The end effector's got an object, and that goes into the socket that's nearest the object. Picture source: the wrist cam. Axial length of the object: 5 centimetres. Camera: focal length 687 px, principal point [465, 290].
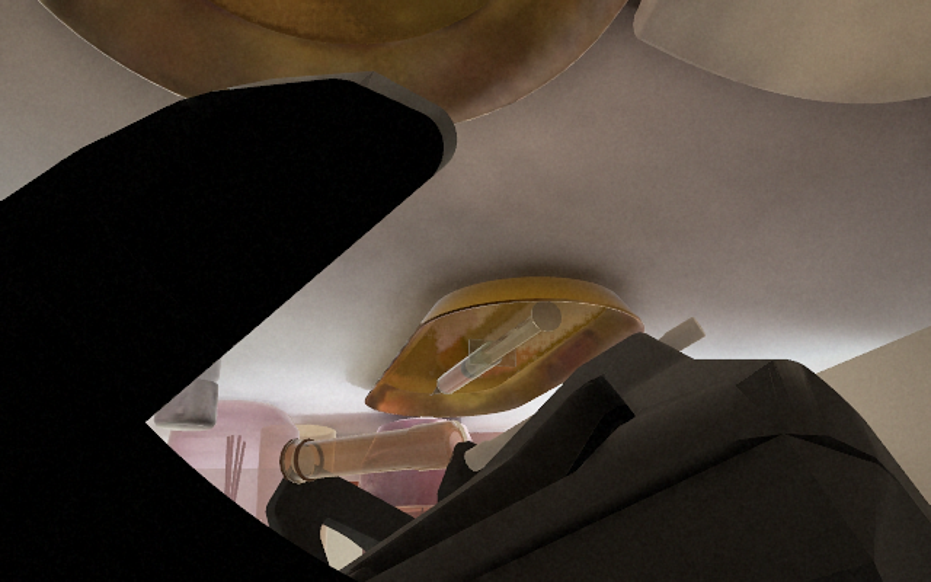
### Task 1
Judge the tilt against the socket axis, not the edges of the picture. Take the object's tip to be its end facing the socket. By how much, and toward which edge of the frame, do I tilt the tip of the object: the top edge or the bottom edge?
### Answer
18° toward the top edge
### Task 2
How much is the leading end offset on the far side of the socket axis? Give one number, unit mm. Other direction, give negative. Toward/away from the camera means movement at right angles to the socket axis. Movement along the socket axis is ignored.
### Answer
-1
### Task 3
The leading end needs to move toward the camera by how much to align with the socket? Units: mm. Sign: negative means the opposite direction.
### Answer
-1
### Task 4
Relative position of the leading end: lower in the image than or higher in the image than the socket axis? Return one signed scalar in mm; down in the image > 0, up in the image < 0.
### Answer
4
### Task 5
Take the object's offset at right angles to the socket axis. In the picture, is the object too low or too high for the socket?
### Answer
It's too low in the picture.
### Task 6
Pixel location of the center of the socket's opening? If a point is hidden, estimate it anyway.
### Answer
[455, 443]
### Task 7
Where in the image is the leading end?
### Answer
[470, 461]
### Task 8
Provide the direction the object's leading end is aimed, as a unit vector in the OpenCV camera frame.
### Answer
[-0.74, 0.54, 0.40]
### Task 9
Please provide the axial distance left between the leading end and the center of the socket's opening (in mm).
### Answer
3
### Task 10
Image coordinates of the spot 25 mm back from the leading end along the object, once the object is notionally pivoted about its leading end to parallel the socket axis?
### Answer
[592, 442]
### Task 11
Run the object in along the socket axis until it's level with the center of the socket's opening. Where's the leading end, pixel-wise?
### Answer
[456, 464]
